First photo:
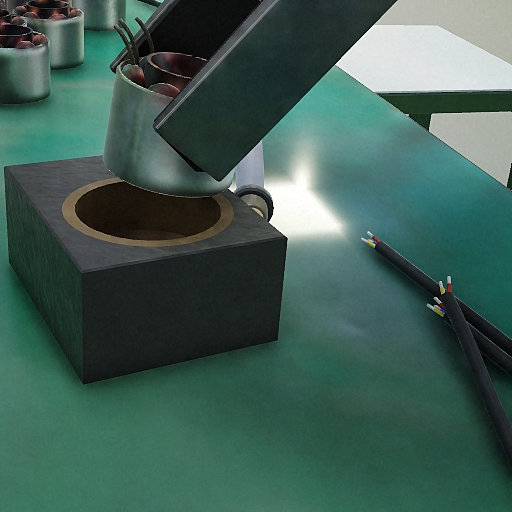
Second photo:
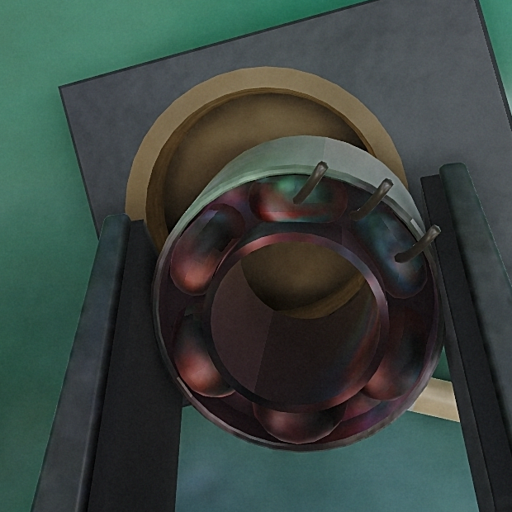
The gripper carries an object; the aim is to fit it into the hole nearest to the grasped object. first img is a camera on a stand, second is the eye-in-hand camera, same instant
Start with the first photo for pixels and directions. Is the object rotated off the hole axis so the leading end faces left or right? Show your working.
Leading end at (168, 169)
30 mm back along its center line: (184, 86)
If it were straight, that would be at (170, 84)
The difference has a component of 13.5 px right
At about 3.04 px/mm, that's 13.5 / 3.04 = 4.4 mm
Its rear end leans asin(4.4 / 30) = 8° that way, so its leading end points left
=> left

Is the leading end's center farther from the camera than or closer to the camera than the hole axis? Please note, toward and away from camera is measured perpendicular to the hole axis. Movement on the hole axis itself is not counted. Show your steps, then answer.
Leading end at (168, 169), hole at (148, 208)
Gap along the axis ≈ 11.0 mm
Pushed straight in, it lands at (167, 198)
Its miss has a component of 10.7 px farther from the camera
Scale that way ≈ 1.18 px/mm
Offset = 10.7 / 1.18 = 9.1 mm
=> farther

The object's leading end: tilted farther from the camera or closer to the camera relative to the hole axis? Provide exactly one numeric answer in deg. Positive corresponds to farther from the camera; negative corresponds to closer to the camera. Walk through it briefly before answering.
Leading end at (168, 169)
30 mm back along its center line: (184, 86)
If it were straight, that would be at (170, 84)
The difference has a component of 0.3 px closer to the camera
At about 0.89 px/mm, that's 0.3 / 0.89 = 0.3 mm
Its rear end leans asin(0.3 / 30) = 1° that way, so its leading end points farther from the camera
=> +1
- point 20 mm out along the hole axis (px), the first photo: (150, 153)
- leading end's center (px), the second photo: (305, 253)
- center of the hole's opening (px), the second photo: (266, 208)
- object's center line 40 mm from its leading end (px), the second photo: (293, 331)
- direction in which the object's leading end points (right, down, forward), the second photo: [0.08, -0.12, 0.99]
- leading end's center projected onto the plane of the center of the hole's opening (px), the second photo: (306, 245)

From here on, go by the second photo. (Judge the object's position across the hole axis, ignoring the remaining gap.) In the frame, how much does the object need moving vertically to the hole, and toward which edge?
7.4 mm, toward the top edge
